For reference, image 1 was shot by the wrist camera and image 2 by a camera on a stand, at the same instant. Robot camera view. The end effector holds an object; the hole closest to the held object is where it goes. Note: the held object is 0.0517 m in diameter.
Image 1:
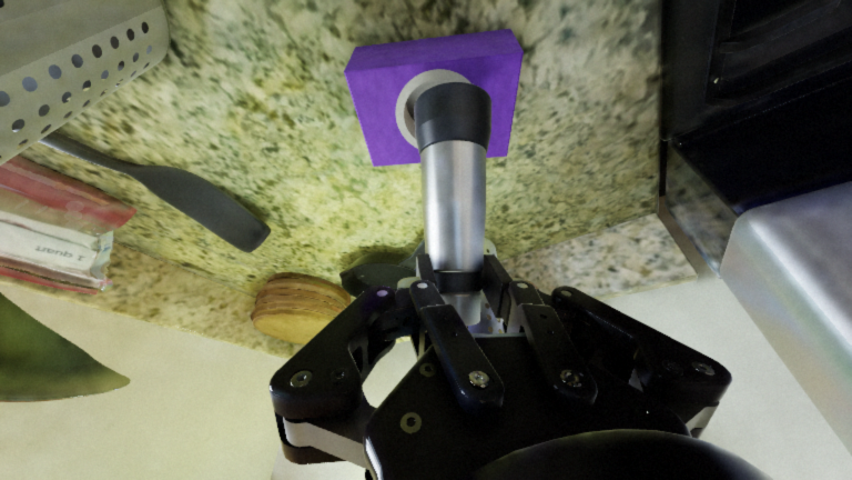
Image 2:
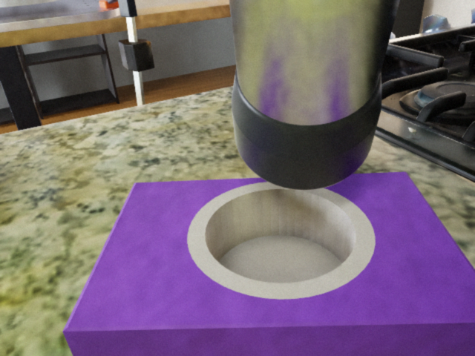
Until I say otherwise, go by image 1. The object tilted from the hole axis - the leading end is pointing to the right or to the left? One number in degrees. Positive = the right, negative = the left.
2
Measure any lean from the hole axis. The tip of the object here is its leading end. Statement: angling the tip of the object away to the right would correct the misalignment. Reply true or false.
false
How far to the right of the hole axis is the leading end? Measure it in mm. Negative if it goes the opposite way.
10.8
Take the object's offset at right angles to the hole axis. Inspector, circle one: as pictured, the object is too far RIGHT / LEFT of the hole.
Right
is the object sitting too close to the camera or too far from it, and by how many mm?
too close to the camera, 21.6 mm
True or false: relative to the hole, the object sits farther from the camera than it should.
False
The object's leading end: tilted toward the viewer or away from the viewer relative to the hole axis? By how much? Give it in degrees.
toward, 32°
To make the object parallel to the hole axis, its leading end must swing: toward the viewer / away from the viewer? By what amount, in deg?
away, 32°
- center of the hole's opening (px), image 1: (438, 116)
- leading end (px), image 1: (452, 106)
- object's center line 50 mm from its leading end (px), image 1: (453, 178)
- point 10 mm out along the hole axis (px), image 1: (438, 123)
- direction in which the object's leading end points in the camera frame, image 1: [0.00, -0.99, 0.10]
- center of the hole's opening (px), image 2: (278, 228)
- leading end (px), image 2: (302, 131)
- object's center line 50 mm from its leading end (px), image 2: (309, 26)
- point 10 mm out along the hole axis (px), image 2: (278, 206)
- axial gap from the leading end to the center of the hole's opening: 29.5 mm
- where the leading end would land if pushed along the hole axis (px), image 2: (300, 195)
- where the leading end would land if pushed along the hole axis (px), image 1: (450, 86)
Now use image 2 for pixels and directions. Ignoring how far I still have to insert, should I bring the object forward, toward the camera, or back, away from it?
I should bring it forward.
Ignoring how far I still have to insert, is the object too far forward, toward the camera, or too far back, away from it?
It's too far back.
